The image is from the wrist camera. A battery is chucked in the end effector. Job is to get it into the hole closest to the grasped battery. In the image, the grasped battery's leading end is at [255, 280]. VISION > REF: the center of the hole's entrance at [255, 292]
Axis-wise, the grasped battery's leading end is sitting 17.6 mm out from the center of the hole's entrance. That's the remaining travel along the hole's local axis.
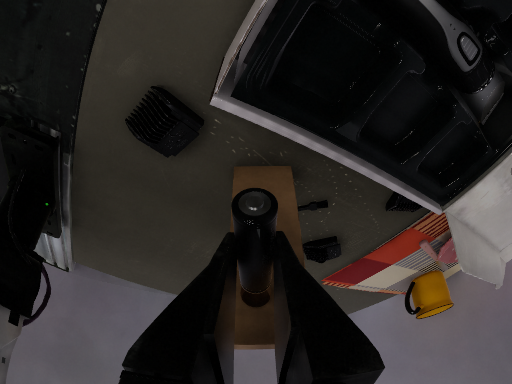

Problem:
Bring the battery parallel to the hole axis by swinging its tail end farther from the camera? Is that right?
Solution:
No

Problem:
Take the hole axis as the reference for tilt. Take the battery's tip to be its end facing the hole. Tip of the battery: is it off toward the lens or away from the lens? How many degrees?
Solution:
Toward the lens, 4°

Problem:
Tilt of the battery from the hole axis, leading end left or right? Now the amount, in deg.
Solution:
0 degrees

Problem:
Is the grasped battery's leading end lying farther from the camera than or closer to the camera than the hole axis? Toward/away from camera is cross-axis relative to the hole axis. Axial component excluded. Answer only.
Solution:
Farther

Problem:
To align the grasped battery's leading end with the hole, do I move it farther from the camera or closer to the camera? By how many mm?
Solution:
Closer, 2 mm

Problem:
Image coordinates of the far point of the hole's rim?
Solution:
[255, 278]

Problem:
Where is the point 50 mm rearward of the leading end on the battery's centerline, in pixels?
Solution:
[255, 229]

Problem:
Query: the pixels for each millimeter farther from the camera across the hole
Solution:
1.4

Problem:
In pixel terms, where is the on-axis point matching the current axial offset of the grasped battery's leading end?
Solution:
[255, 282]

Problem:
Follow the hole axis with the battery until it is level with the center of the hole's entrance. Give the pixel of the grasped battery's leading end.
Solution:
[255, 290]
